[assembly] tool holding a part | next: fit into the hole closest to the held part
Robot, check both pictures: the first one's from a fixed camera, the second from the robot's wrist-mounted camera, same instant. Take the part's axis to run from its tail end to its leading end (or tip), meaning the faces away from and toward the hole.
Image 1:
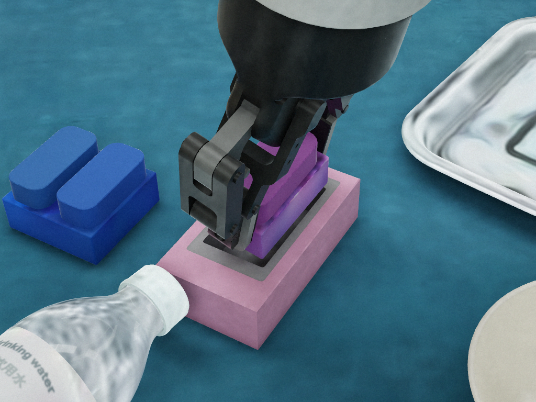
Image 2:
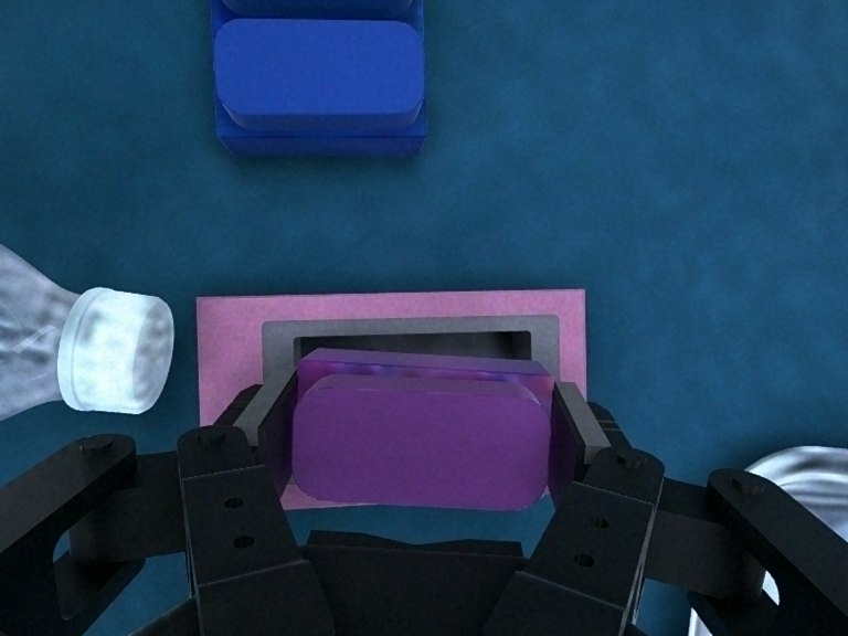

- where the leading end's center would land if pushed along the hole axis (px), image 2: (423, 406)
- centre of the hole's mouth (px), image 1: (266, 214)
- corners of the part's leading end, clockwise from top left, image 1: (281, 158), (328, 182), (262, 260), (213, 232)

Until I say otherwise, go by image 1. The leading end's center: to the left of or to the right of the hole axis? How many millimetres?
3 mm right

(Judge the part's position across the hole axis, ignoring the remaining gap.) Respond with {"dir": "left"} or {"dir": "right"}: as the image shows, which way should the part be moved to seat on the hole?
{"dir": "left"}

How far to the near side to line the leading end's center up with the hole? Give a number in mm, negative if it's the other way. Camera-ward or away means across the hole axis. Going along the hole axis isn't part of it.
0

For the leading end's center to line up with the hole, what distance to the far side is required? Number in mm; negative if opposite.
0
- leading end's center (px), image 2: (424, 409)

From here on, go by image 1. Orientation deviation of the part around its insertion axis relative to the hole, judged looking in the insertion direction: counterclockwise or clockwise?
clockwise

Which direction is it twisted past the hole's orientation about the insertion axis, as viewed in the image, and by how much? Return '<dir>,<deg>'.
clockwise,4
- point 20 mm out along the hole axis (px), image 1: (266, 186)
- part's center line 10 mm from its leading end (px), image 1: (272, 195)
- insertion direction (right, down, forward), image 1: [0.01, 0.73, 0.68]

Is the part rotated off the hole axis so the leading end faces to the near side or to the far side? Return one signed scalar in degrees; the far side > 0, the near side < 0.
8

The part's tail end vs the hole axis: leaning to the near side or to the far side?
near side

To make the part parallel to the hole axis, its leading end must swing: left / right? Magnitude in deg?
0 deg
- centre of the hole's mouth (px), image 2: (416, 397)
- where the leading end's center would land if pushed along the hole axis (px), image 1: (272, 214)
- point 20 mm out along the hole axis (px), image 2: (423, 409)
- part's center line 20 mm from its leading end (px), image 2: (424, 429)
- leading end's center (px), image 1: (272, 207)
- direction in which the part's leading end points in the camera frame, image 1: [0.01, 0.63, 0.78]

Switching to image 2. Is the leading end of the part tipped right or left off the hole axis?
right

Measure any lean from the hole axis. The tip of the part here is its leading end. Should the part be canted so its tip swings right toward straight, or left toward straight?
Left
